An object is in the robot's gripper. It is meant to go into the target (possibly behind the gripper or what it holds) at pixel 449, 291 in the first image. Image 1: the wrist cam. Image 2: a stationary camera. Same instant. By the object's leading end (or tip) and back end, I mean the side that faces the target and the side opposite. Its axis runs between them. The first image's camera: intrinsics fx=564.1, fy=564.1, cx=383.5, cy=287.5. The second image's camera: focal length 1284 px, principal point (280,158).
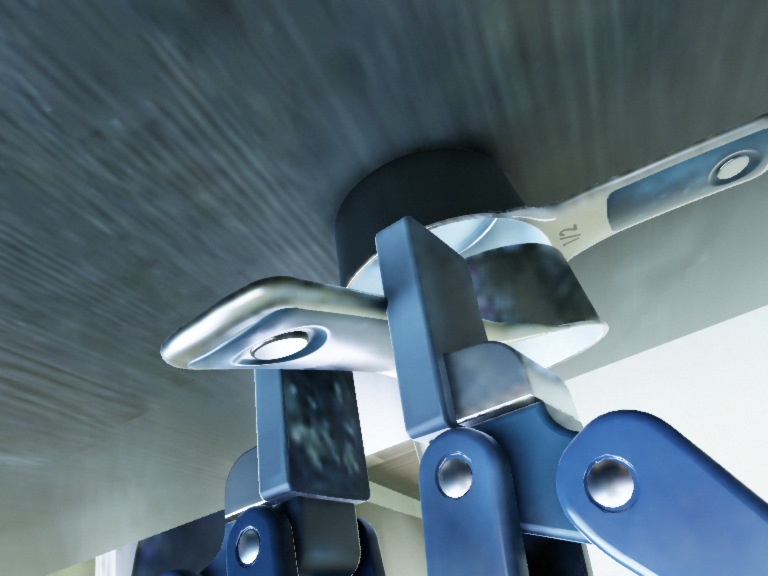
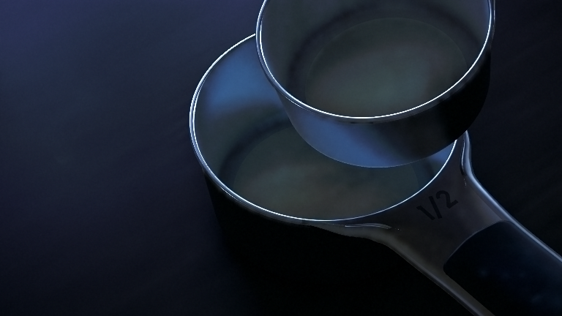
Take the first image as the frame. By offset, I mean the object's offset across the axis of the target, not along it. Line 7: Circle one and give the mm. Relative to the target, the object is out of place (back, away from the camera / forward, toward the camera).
Forward, toward the camera, 14.0 mm
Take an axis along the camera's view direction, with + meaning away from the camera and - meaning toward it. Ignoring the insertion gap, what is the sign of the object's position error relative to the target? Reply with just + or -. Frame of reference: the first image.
-
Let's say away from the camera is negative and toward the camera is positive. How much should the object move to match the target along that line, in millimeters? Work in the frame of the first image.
-14.0 mm
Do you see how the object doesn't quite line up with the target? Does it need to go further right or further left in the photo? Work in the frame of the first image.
It needs to go further left.
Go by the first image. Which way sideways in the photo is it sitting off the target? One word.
right
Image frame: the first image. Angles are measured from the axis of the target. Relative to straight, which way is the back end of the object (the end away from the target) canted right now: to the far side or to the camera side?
Far side
